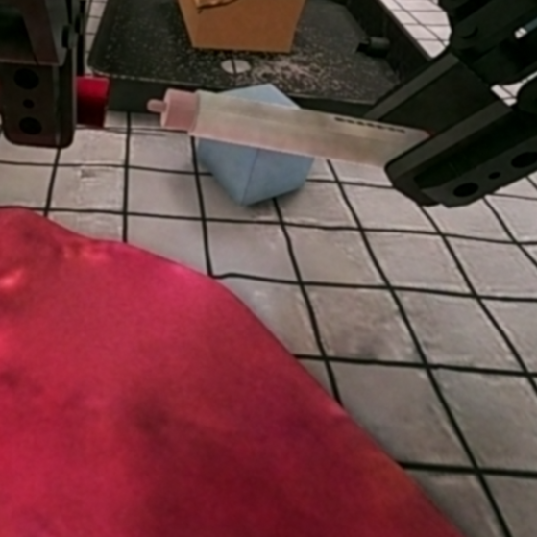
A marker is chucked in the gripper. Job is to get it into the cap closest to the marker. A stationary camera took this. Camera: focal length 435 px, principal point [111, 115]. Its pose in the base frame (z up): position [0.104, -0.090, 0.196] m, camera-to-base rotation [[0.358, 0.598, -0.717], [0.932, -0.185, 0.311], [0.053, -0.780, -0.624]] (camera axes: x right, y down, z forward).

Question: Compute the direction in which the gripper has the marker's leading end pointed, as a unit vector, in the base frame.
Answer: [-0.42, -0.90, 0.11]
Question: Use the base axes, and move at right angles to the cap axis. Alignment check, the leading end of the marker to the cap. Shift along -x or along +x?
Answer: +x
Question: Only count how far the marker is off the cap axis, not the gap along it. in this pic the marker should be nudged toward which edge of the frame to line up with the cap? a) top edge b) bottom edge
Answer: b
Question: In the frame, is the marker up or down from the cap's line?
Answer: It's up from the line in the frame.
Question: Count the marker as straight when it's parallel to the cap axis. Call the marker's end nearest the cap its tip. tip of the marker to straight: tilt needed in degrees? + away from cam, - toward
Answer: +4°
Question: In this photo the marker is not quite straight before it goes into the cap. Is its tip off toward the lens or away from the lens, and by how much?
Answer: Toward the lens, 4°
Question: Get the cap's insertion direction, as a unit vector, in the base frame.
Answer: [-0.43, -0.90, 0.00]
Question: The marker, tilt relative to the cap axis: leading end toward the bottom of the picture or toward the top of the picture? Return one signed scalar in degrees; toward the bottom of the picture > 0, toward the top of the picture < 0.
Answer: -5
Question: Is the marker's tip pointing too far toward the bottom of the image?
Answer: No
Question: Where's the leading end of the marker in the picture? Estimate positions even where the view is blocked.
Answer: [147, 104]
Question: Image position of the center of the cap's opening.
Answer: [106, 103]
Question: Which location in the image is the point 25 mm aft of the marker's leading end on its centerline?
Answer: [221, 117]
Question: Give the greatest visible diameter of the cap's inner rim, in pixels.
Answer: 42 px
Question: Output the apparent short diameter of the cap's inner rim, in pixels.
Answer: 2 px
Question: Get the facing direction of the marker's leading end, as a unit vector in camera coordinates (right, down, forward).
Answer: [-0.98, -0.17, -0.05]
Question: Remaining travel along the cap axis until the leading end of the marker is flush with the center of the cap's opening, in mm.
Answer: 13.4 mm
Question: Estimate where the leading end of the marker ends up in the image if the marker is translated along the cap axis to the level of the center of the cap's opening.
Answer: [107, 100]
